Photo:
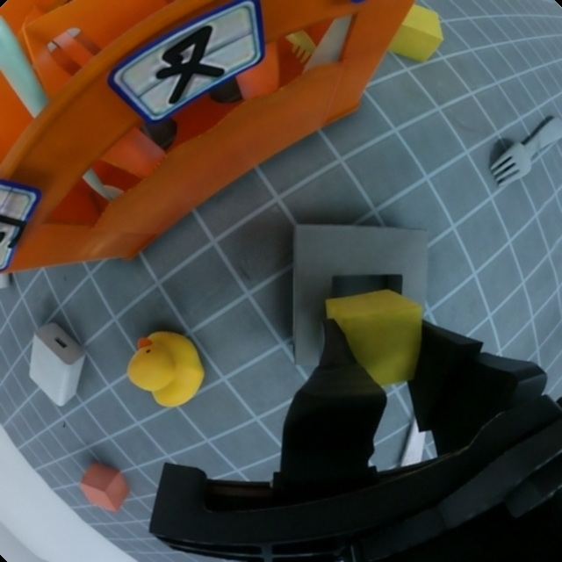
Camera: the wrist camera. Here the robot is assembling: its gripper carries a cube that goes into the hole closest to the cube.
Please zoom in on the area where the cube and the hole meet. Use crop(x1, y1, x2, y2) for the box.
crop(240, 200, 440, 400)
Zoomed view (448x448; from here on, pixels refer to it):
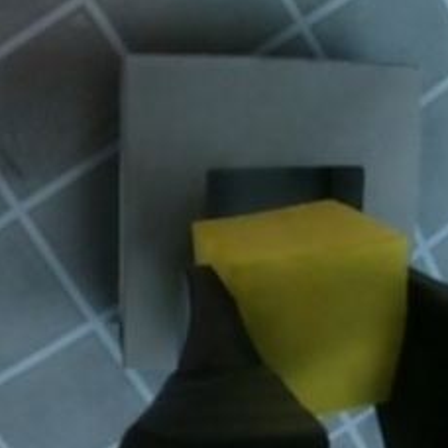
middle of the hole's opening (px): [285, 250]
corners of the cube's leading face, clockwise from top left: [190, 218], [332, 198], [335, 339], [201, 362]
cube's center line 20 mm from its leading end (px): [296, 311]
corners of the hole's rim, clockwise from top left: [205, 165], [365, 165], [352, 326], [200, 333]
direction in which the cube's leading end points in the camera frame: [-0.01, -0.14, 0.99]
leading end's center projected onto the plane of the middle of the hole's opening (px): [265, 279]
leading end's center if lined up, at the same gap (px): [288, 252]
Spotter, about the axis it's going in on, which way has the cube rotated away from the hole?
Counterclockwise
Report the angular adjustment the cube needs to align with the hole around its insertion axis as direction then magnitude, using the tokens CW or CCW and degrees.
CW 7
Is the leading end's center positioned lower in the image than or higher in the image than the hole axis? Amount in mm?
7 mm lower
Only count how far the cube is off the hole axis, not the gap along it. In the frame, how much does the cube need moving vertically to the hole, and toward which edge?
7 mm, toward the top edge
